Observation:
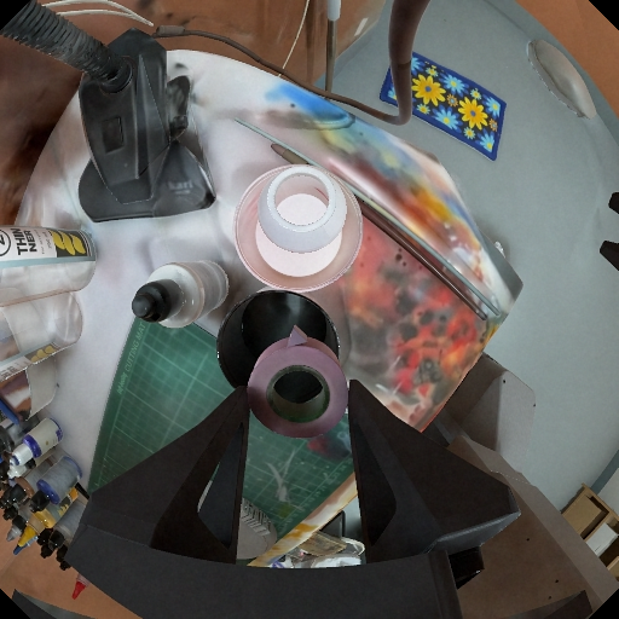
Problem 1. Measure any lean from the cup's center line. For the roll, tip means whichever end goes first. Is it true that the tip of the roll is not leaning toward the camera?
Yes

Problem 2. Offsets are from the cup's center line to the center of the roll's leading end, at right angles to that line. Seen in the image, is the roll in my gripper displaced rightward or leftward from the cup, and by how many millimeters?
Rightward, 12 mm

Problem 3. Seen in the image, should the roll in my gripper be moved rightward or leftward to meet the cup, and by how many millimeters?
Leftward, 12 mm

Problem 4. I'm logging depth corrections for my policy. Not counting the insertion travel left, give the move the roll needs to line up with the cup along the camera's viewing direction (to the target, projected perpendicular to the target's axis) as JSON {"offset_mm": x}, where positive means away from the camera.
{"offset_mm": -6}

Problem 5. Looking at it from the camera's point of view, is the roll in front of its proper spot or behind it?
behind

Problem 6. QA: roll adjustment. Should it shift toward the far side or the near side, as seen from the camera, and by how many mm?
Near side, 6 mm
